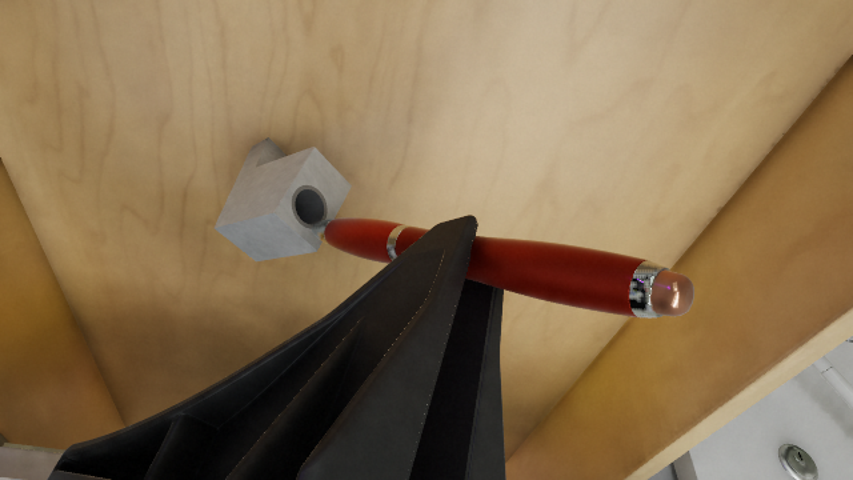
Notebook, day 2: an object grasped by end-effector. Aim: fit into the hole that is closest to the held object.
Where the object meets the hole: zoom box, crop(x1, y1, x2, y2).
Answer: crop(260, 150, 400, 290)
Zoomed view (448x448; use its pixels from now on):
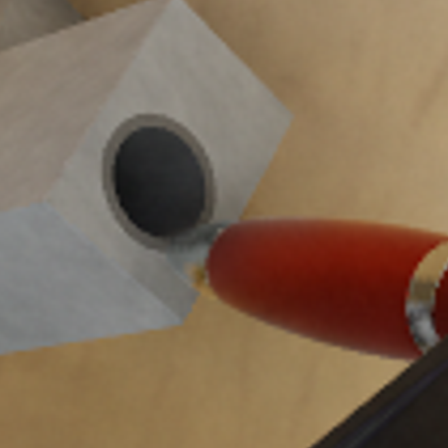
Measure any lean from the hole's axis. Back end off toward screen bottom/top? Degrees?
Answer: Toward screen bottom, 10.3°
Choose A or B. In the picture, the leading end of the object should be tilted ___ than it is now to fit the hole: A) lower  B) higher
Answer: A
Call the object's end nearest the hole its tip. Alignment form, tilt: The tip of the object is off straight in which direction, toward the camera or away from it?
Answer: The tip is off straight by 13.0° away from the camera.
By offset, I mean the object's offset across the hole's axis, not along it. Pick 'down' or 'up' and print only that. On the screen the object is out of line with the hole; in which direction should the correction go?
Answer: up
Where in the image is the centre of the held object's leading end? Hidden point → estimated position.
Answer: (179, 252)
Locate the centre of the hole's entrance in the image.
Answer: (160, 182)
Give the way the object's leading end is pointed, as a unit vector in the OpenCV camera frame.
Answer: [-0.65, -0.11, 0.76]
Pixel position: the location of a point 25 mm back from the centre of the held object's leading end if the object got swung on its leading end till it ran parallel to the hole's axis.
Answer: (329, 222)
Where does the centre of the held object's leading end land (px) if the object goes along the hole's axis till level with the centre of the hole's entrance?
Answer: (166, 255)
